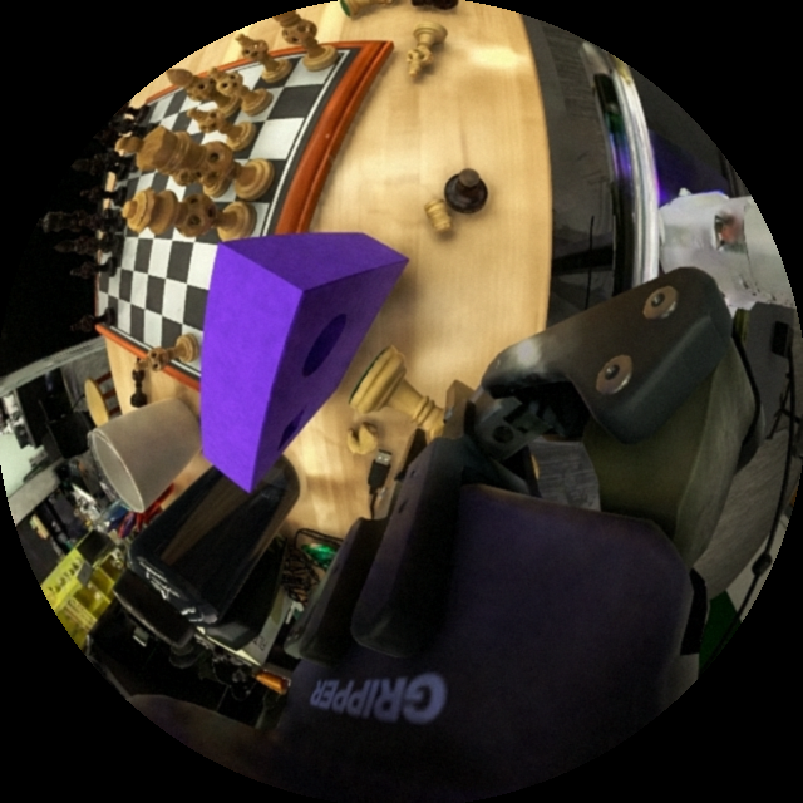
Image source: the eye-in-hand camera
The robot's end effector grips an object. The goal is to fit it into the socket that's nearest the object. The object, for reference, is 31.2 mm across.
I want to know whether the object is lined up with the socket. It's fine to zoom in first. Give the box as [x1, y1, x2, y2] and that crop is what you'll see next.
[280, 270, 480, 470]
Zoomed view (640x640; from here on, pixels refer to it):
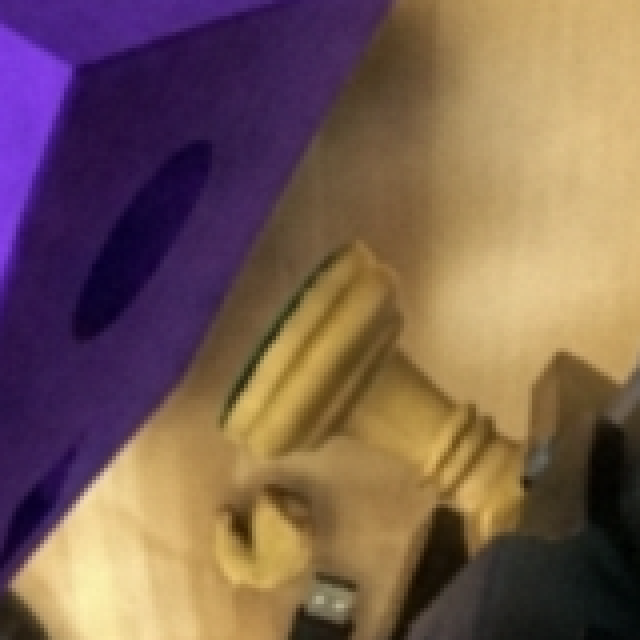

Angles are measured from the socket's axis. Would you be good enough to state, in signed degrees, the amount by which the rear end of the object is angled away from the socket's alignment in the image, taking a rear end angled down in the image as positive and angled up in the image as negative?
+2°

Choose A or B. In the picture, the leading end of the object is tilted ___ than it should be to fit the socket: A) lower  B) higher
B

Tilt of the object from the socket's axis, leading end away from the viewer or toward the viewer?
Away

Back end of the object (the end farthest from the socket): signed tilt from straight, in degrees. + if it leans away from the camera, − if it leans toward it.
-5°

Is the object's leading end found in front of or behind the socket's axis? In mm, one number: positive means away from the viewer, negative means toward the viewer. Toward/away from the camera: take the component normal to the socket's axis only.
+0.2
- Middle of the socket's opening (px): (143, 242)
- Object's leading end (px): (287, 335)
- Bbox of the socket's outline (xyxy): [71, 138, 212, 342]
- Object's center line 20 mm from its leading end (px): (412, 423)
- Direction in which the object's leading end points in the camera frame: [-0.82, -0.57, -0.01]
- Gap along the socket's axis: 23.2 mm
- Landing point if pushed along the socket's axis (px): (144, 242)
